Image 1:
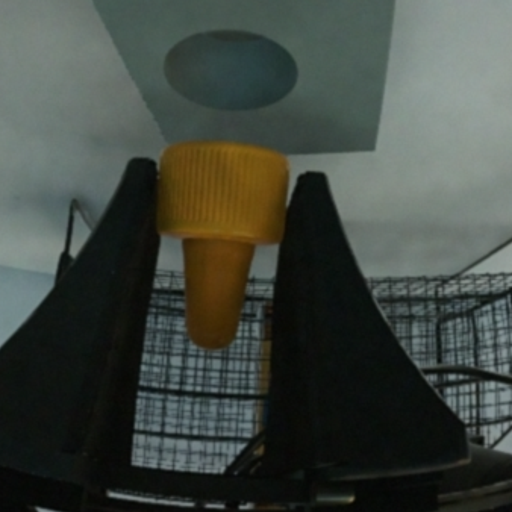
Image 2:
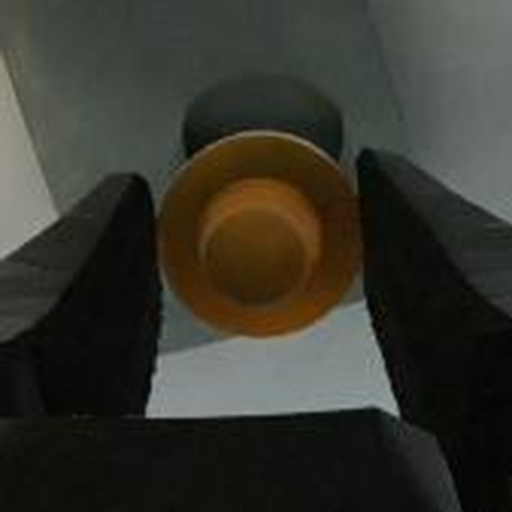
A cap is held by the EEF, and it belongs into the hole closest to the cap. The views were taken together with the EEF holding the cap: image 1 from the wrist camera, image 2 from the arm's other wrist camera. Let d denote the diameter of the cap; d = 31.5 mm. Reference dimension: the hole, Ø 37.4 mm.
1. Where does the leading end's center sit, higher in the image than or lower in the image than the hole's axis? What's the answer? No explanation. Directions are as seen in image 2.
Lower

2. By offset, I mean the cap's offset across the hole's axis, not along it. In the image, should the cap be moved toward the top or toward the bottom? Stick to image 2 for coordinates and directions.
Top

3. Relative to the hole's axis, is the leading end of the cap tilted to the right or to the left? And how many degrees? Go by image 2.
Right, 1°

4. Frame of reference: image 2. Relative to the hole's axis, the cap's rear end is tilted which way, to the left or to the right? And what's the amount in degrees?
Left, 1°

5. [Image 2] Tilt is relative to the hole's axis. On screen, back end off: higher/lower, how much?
Higher, 13°
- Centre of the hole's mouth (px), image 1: [230, 74]
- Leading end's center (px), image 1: [225, 158]
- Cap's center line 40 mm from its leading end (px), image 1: [212, 324]
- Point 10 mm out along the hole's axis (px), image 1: [228, 104]
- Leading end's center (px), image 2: [262, 226]
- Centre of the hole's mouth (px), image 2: [262, 164]
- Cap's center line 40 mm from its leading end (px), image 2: [255, 257]
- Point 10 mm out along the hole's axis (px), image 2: [262, 178]
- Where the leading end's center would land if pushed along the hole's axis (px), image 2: [262, 181]
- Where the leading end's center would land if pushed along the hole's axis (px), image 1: [231, 67]

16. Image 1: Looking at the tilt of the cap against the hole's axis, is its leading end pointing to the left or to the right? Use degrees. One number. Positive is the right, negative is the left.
0

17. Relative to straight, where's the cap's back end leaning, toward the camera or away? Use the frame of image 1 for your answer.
It's leaning away from the camera.

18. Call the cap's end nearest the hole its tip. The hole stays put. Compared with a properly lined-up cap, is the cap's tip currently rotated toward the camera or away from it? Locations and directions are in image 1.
The tip is rotated 13° toward the camera.
